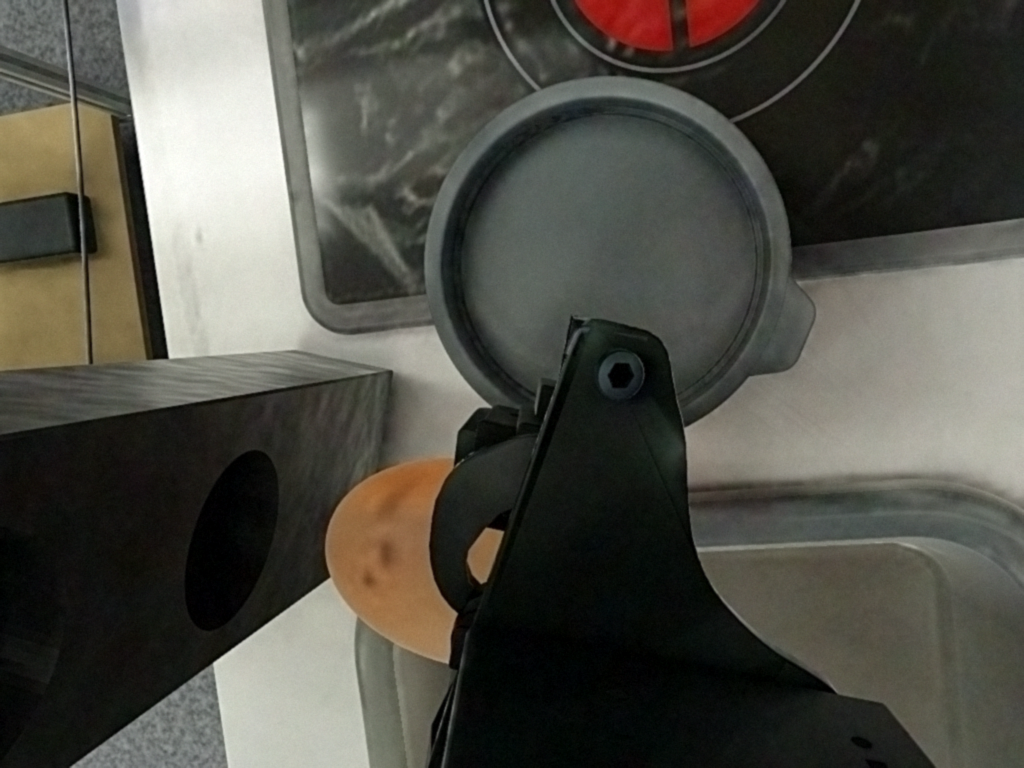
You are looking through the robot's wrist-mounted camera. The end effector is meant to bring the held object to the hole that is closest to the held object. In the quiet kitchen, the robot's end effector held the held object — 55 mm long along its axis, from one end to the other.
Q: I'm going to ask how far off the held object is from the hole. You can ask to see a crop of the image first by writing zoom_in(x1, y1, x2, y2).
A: zoom_in(40, 258, 550, 768)
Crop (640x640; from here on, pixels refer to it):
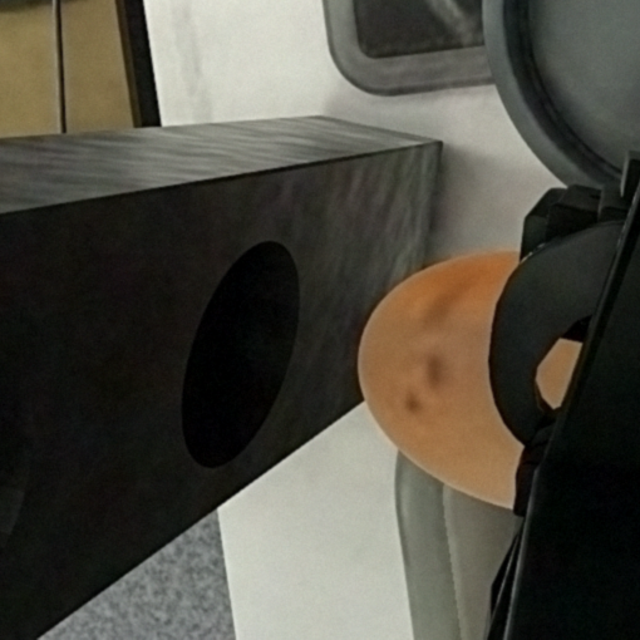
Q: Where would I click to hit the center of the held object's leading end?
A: (361, 340)
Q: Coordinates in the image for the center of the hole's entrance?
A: (246, 353)
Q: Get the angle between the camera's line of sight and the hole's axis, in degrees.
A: 64
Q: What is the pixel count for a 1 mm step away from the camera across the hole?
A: 3.1
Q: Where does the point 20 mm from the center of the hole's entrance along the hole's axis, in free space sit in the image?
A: (372, 385)
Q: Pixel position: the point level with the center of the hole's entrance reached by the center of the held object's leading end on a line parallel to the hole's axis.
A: (257, 315)
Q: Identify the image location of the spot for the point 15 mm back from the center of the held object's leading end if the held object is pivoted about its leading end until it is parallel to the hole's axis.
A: (459, 365)
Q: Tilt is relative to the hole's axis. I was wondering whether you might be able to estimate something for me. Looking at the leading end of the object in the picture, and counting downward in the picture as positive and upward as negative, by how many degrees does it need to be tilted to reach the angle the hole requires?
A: -2°
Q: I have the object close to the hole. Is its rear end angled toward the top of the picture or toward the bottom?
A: Top
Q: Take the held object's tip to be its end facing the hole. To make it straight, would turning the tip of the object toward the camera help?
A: No
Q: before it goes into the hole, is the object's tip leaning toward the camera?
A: yes
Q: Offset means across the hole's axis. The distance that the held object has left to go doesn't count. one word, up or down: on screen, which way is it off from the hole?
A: up
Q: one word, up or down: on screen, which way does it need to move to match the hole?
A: down
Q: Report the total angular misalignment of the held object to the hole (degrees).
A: 13
